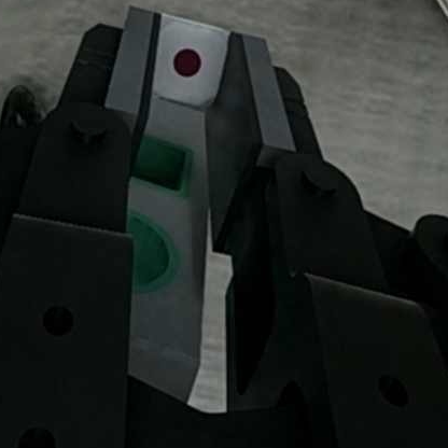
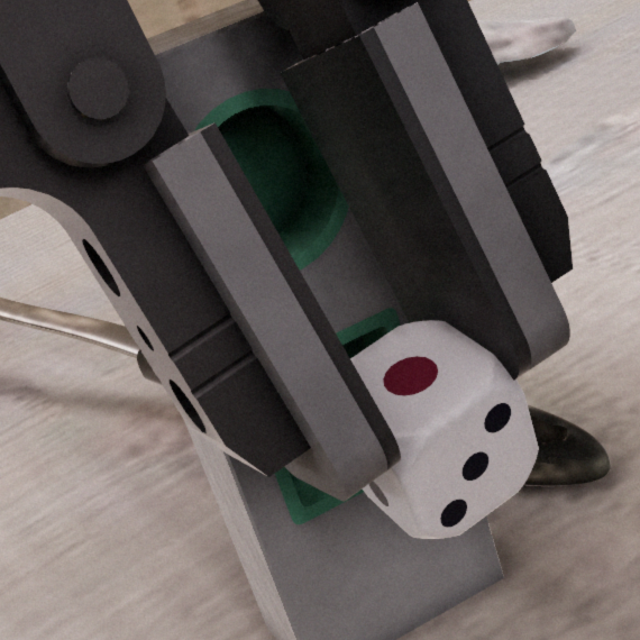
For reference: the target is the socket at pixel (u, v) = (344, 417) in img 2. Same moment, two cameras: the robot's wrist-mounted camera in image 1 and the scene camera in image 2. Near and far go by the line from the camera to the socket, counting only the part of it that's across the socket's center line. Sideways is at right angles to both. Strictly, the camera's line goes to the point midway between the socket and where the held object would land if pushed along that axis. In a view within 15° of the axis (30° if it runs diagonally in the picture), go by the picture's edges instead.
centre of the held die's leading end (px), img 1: (173, 94)
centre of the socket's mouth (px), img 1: (144, 157)
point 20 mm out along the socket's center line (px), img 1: (168, 81)
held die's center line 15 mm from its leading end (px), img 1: (190, 26)
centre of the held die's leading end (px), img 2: (386, 395)
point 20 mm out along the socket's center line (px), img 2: (418, 468)
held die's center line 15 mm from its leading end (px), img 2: (469, 461)
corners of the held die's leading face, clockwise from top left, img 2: (307, 384), (425, 303), (457, 405), (349, 481)
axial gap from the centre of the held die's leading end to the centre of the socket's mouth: 22.0 mm
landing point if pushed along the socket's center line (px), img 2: (306, 346)
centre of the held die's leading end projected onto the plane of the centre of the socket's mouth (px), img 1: (144, 186)
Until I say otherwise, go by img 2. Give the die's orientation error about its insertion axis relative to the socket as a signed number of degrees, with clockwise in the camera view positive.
-8°
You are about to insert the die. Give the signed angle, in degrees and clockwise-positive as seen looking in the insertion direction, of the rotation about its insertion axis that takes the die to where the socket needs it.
+8°
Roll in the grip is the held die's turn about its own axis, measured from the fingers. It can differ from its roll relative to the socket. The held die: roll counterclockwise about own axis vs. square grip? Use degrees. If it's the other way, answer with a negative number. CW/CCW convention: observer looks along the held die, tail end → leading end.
1
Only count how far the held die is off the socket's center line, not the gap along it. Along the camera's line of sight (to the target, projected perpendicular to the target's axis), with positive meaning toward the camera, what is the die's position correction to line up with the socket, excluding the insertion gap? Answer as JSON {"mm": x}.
{"mm": -10.7}
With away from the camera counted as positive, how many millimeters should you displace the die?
10.7 mm
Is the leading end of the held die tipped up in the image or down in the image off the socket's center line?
up
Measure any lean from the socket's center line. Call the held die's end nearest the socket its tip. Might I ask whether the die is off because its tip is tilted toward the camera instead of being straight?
Yes
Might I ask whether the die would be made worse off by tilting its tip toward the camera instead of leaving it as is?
Yes
